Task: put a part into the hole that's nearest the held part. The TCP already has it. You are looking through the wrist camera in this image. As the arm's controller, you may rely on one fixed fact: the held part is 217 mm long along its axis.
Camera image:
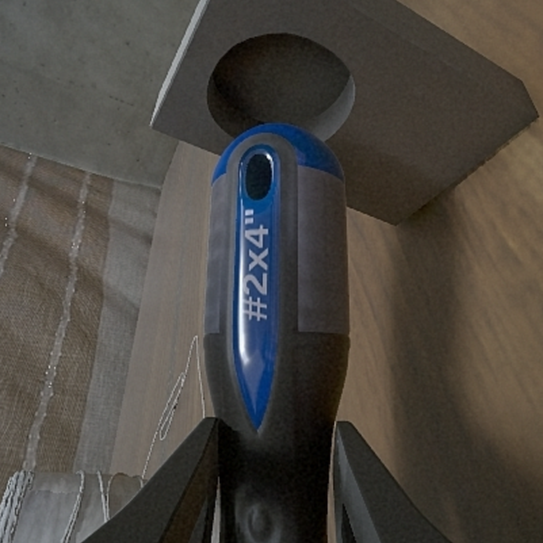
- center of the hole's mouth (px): (280, 100)
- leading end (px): (278, 133)
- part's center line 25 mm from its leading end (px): (277, 223)
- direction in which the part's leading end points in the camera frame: [0.01, -0.95, 0.31]
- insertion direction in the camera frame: [0.02, -0.79, 0.61]
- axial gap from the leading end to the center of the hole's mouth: 5 mm
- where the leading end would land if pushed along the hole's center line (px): (278, 120)
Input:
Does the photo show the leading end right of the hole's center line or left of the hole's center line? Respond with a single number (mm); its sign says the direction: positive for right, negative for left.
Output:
0
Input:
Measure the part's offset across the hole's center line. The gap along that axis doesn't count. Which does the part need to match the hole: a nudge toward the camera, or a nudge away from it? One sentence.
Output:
It needs a nudge toward the camera.
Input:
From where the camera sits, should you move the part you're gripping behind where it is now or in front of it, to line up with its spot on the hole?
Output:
In front
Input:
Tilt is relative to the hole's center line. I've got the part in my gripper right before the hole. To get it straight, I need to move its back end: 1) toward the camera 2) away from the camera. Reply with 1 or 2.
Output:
1
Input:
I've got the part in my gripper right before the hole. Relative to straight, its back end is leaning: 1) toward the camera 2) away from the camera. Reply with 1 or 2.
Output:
2
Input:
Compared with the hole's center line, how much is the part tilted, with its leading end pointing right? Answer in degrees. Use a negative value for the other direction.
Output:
-1
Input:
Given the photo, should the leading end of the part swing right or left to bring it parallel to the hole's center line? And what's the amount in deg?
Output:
right, 1 degree
